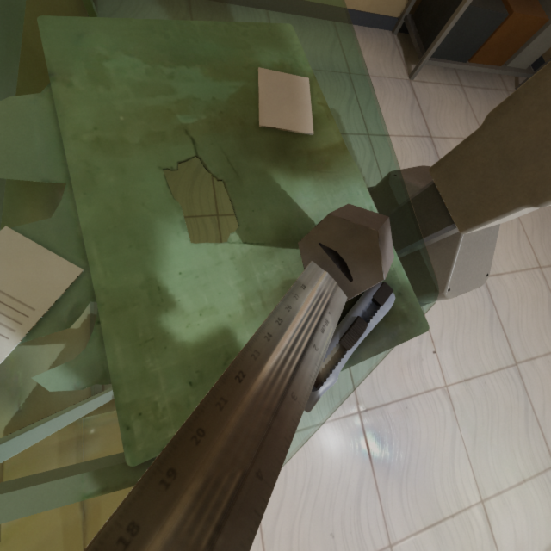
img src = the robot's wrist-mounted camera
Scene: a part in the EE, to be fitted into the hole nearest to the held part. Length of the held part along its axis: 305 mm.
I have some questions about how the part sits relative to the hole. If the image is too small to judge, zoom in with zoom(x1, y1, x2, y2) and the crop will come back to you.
zoom(170, 220, 420, 470)
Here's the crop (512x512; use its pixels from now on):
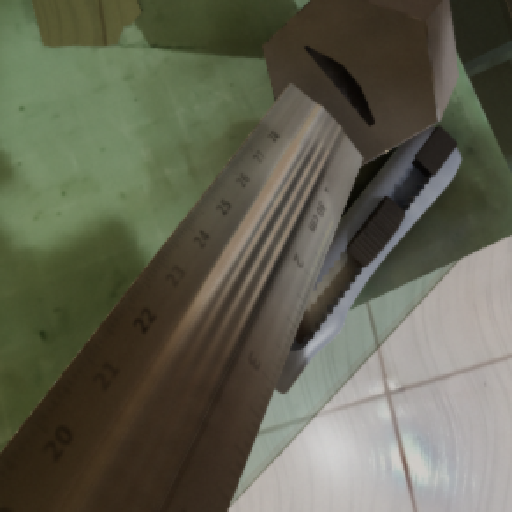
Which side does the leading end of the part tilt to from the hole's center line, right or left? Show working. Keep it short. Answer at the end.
Leading end at [328, 119]
50 mm back along its center line: [269, 227]
If it were straight, that would be at [250, 208]
The difference has a component of 19.6 px right
At about 4.37 px/mm, that's 19.6 / 4.37 = 4.5 mm
Its back end leans asin(4.5 / 50) = 5° that way, so its leading end points left
Answer: left
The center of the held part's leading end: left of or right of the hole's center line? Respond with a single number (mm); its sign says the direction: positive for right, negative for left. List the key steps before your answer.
Leading end at [328, 119], hole at [344, 81]
Gap along the axis ≈ 27.6 mm
Pushed straight in, it lands at [356, 88]
Its miss has a component of 13.3 px right
Scale that way ≈ 2.92 px/mm
Offset = 13.3 / 2.92 = 4.6 mm
Answer: 4.6
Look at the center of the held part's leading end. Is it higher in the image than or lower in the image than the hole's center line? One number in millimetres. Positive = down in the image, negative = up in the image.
1.5
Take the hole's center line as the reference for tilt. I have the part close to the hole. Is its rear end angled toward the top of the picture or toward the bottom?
Bottom
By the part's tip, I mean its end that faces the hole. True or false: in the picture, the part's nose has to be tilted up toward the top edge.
False
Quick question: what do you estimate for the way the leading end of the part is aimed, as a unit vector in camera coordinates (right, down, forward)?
[0.44, -0.46, 0.77]
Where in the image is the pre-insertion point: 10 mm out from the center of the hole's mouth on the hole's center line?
[334, 91]
